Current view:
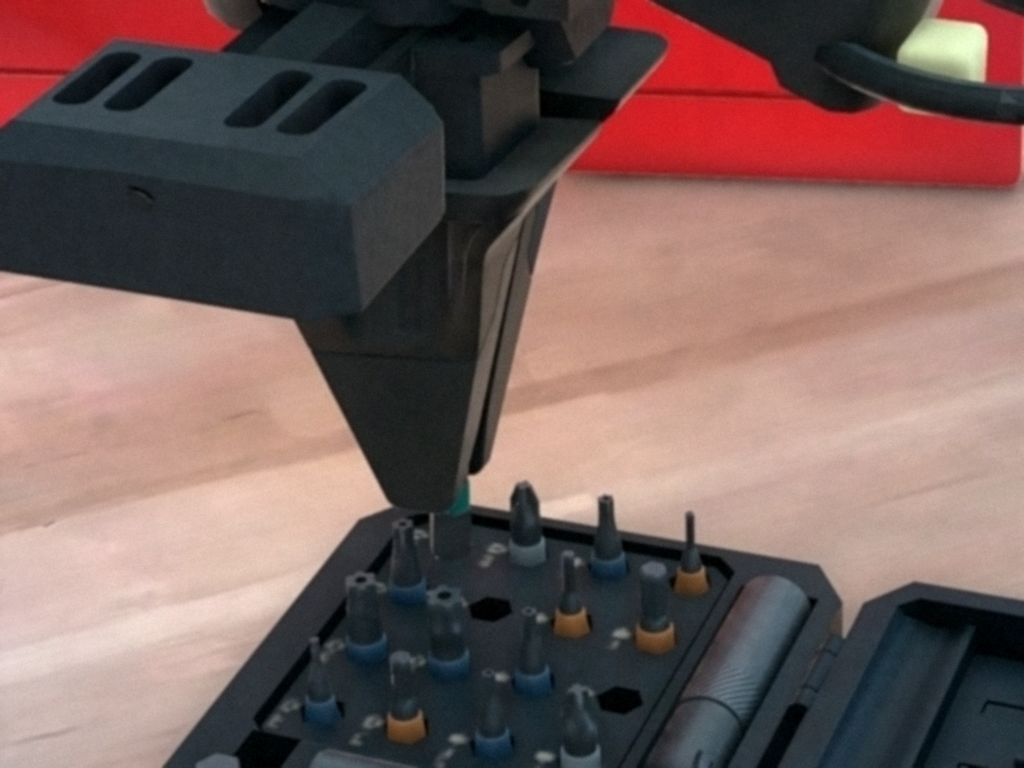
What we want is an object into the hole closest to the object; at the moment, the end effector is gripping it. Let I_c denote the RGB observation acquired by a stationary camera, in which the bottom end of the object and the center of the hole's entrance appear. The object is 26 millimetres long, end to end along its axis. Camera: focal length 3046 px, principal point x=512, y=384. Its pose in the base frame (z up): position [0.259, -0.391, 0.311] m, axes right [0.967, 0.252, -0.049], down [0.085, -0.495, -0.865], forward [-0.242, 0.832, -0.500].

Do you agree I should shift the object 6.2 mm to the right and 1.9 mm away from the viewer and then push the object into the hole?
No. Swing the object's top 4 degrees to the left, pivoting on its lower end. Then make that move, and guide it straight in.

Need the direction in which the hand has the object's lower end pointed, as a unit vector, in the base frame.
[-0.07, -0.01, -1.00]

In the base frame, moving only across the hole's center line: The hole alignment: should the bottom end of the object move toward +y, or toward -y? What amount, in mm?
+y, 3.7 mm

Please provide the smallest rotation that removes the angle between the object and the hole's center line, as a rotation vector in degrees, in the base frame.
[1, -4, 0]

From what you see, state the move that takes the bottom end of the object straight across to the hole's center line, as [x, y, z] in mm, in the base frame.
[5.3, 3.7, 0.0]
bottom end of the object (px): x=450, y=552
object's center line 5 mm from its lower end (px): x=450, y=527
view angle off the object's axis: 56 degrees
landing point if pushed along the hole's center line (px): x=455, y=618
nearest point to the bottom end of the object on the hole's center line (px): x=486, y=543
